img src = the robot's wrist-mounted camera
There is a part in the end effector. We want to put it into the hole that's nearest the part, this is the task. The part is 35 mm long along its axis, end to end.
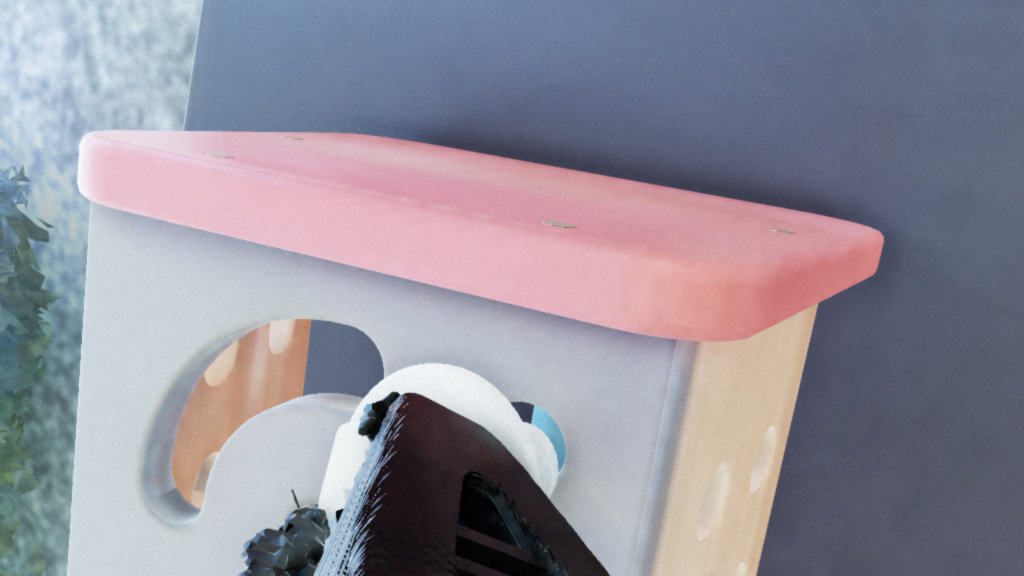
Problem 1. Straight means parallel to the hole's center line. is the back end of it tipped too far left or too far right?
left
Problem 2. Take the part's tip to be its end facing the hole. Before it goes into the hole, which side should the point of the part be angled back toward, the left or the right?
It should be angled back toward the left.
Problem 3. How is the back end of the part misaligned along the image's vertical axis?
Tilted up
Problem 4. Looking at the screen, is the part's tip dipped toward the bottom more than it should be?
Yes
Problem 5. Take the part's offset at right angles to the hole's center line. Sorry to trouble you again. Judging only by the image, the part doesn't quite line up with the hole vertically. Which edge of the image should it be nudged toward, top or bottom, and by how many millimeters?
Top, 0.8 mm
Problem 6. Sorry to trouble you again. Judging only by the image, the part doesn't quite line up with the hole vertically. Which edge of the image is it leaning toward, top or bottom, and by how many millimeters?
Bottom, 0.8 mm
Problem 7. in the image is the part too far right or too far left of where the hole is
too far right
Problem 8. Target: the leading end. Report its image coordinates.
(525, 465)
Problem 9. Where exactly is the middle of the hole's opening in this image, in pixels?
(520, 447)
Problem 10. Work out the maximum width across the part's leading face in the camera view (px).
86
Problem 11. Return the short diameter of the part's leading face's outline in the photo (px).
71
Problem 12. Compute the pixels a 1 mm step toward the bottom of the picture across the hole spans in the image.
5.8
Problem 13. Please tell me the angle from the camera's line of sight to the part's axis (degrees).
32.3
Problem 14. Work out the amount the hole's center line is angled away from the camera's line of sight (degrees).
27.9
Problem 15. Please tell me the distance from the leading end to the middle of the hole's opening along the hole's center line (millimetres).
5.8
